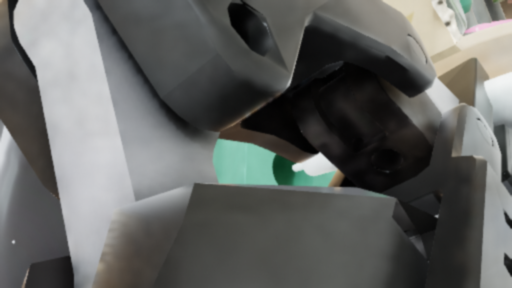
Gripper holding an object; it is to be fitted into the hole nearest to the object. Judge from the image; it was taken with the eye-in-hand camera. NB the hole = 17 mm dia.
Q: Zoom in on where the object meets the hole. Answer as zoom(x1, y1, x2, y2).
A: zoom(220, 120, 340, 240)
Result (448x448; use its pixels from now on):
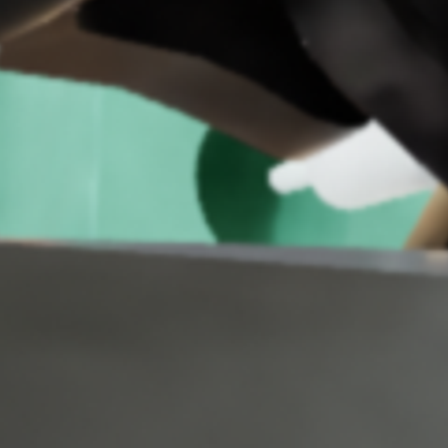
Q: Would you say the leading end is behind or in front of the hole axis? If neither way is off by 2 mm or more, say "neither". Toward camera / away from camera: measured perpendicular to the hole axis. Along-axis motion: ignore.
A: In front
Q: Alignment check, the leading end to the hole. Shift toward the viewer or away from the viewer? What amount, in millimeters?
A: 3.9 mm away
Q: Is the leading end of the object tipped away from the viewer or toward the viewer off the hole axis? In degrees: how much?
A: 3° away
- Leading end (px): [275, 181]
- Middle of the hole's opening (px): [274, 190]
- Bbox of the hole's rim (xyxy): [195, 100, 350, 282]
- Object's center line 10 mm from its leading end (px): [343, 160]
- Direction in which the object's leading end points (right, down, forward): [-0.51, 0.21, 0.83]
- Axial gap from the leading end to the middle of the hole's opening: 5.4 mm
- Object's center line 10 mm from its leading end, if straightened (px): [343, 151]
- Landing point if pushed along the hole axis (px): [240, 196]
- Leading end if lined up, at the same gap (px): [309, 174]
